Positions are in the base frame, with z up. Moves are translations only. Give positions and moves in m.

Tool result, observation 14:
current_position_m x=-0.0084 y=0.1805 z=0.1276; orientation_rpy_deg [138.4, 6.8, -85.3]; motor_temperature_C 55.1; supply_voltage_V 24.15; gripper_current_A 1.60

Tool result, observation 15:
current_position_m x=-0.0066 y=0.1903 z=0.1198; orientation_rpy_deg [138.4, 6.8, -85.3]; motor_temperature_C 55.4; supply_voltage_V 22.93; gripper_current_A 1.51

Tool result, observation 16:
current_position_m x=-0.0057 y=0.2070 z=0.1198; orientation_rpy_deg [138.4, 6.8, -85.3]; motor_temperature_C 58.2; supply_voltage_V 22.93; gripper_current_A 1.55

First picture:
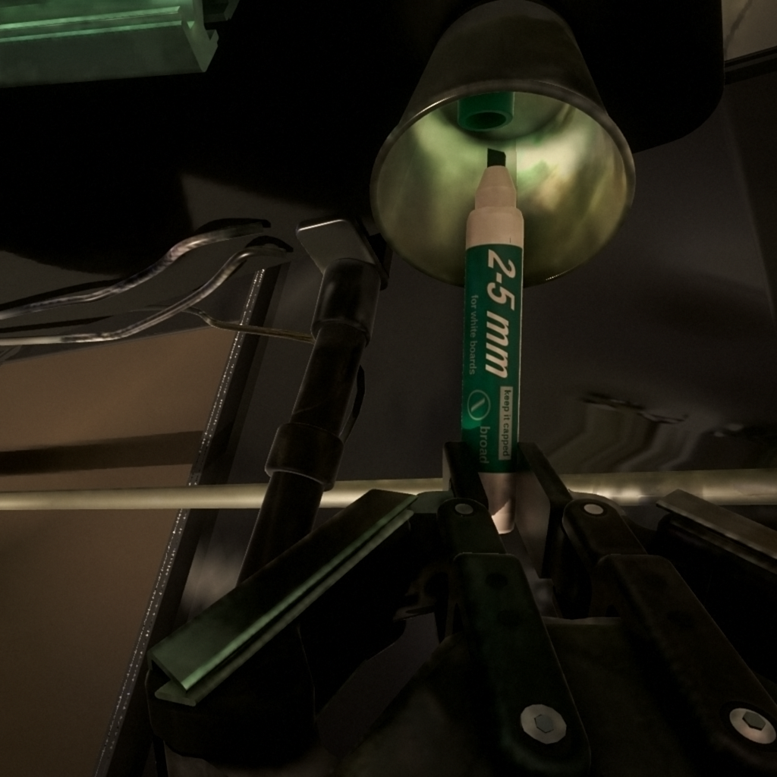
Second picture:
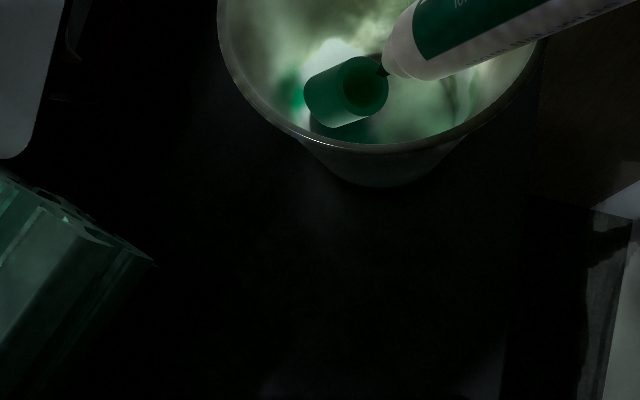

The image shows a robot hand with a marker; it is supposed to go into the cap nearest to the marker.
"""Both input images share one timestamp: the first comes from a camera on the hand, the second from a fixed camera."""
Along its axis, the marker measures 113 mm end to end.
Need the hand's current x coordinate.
-0.0057
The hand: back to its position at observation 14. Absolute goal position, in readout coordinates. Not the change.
x=-0.0084 y=0.1805 z=0.1276
